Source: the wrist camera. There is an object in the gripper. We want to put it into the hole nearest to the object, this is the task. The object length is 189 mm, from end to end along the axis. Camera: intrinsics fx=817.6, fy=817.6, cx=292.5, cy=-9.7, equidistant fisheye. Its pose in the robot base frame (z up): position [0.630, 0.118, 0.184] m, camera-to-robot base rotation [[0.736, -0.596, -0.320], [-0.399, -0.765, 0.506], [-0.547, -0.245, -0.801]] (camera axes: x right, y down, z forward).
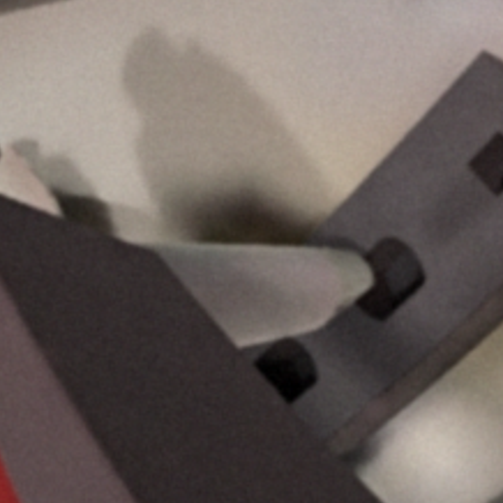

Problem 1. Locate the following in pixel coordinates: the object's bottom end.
(351, 283)
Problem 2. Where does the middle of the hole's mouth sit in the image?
(384, 278)
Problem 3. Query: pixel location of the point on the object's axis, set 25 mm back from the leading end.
(298, 290)
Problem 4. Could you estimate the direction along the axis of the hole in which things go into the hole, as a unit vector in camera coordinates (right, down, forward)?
[0.55, 0.24, 0.80]
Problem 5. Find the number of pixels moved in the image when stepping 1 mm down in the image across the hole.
5.0
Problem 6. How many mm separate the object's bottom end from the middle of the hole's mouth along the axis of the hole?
13 mm
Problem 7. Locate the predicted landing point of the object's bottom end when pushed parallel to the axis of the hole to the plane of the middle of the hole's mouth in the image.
(383, 279)
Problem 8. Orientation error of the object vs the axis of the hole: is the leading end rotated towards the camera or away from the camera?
away
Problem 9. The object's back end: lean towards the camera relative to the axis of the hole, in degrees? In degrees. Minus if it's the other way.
10
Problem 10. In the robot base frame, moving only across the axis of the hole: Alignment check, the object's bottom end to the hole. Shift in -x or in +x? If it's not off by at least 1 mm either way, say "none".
none
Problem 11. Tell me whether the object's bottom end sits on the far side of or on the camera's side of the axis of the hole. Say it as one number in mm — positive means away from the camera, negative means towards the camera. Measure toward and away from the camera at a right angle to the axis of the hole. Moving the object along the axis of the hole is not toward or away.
0
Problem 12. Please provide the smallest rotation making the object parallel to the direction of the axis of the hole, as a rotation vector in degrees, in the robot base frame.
[-4, -9, 0]
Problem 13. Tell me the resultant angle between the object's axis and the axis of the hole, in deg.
10
